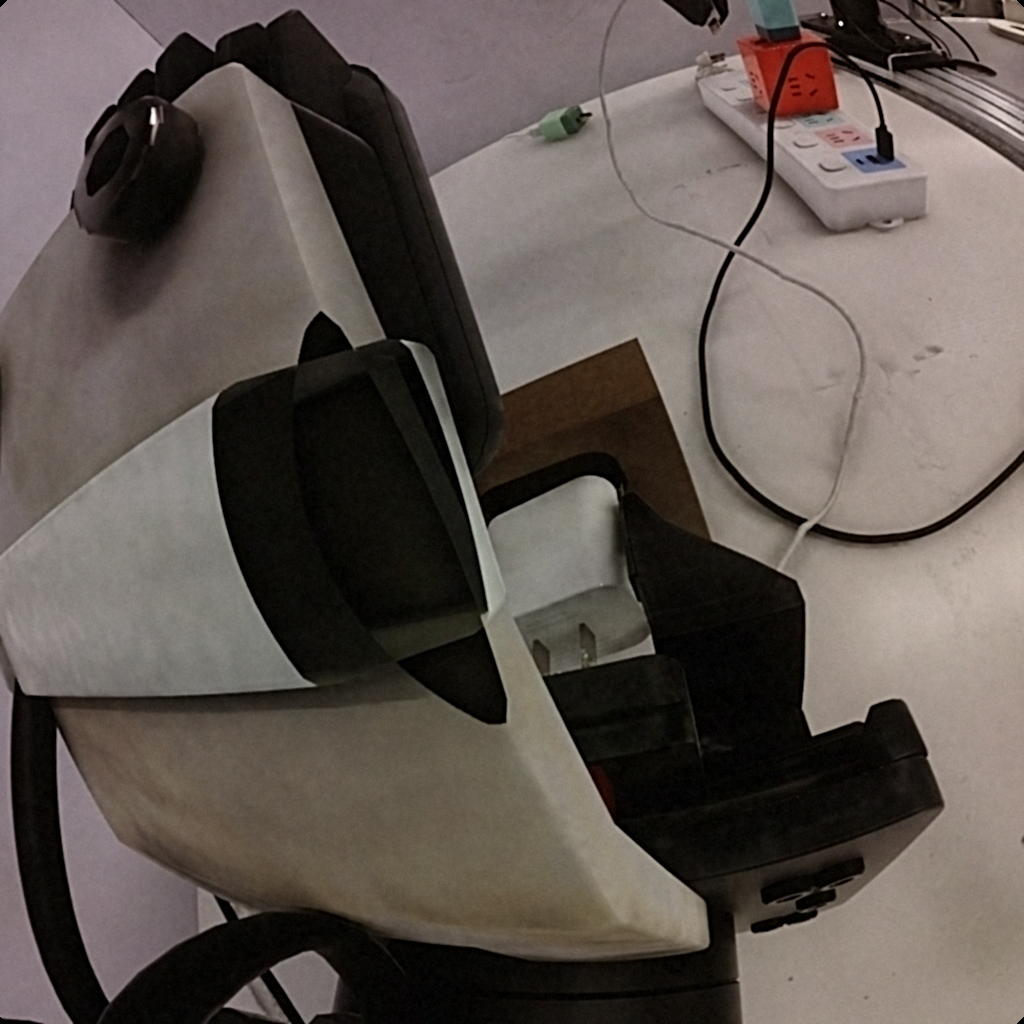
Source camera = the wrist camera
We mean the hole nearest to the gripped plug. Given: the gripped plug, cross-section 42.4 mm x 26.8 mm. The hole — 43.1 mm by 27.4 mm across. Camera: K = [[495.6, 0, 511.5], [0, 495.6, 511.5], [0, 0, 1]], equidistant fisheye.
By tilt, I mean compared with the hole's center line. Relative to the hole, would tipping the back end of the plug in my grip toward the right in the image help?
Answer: Yes
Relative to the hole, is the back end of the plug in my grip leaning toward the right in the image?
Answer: No
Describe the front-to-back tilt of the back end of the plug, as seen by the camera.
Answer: Leaning toward the camera
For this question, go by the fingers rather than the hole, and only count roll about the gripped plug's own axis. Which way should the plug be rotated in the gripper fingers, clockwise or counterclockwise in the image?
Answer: Clockwise
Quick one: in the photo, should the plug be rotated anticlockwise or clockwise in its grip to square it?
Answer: It should be rotated clockwise in its grip.
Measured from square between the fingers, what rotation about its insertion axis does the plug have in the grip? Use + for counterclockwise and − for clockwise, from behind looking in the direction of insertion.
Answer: 11°
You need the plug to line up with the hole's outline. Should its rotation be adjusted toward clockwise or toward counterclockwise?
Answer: It should be adjusted toward clockwise.
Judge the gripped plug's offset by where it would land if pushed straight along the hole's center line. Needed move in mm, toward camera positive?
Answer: 8.1 mm
